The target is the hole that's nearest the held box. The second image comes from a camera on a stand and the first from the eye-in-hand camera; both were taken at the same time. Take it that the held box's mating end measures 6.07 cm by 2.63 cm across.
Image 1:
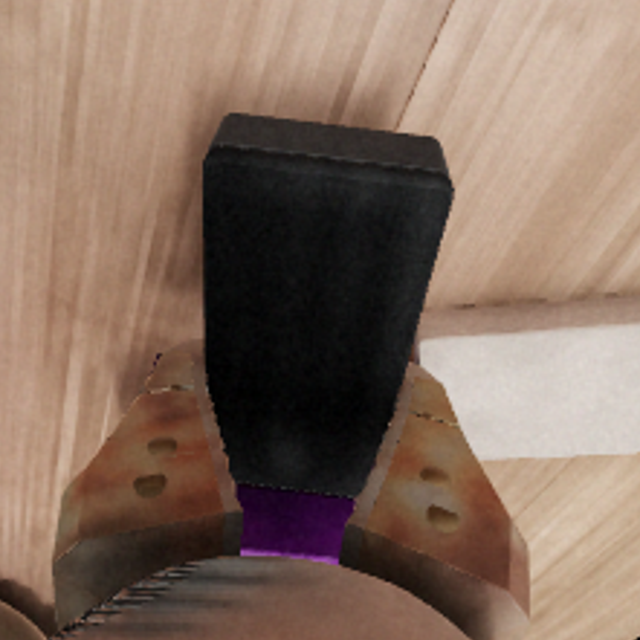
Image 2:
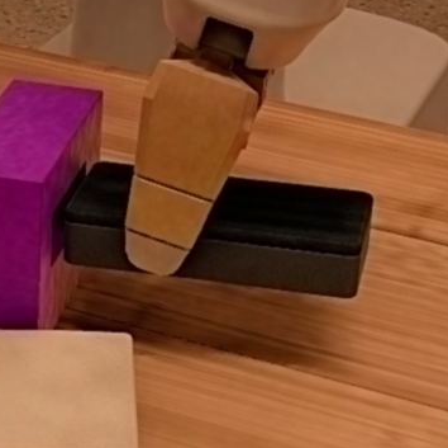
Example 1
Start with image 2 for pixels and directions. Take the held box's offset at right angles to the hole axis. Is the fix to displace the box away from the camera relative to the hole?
Yes
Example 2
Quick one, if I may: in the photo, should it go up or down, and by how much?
Down, 1.8 mm
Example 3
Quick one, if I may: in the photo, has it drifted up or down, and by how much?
Up, 1.8 mm
